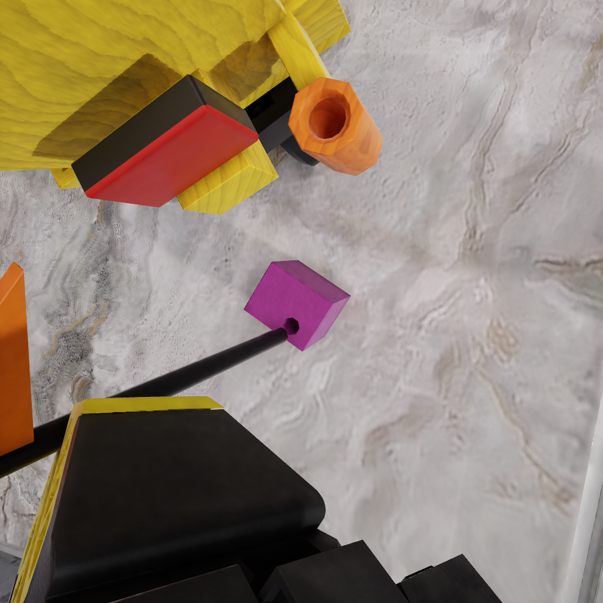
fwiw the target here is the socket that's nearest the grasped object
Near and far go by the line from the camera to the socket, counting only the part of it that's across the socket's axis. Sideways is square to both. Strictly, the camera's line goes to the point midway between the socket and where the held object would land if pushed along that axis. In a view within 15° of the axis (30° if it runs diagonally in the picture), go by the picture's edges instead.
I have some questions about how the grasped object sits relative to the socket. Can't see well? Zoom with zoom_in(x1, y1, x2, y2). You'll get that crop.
zoom_in(240, 280, 340, 380)
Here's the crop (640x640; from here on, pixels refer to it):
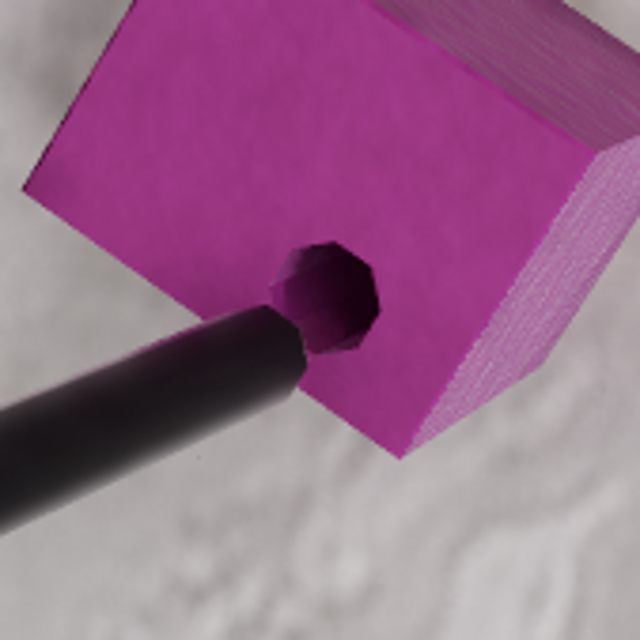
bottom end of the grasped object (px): (270, 350)
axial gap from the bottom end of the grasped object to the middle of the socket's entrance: 11.1 mm
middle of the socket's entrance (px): (325, 298)
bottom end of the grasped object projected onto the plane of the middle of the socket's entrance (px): (314, 329)
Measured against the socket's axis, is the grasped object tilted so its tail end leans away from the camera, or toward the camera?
away
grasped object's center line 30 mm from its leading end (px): (87, 431)
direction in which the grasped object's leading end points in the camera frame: [0.41, -0.14, 0.90]
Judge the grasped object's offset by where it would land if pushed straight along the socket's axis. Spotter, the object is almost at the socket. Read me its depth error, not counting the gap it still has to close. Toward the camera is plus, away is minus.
-2.1 mm
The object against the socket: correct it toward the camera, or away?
toward the camera
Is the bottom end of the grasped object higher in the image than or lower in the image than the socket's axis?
lower
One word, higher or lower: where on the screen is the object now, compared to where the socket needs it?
lower
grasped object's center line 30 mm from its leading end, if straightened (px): (133, 417)
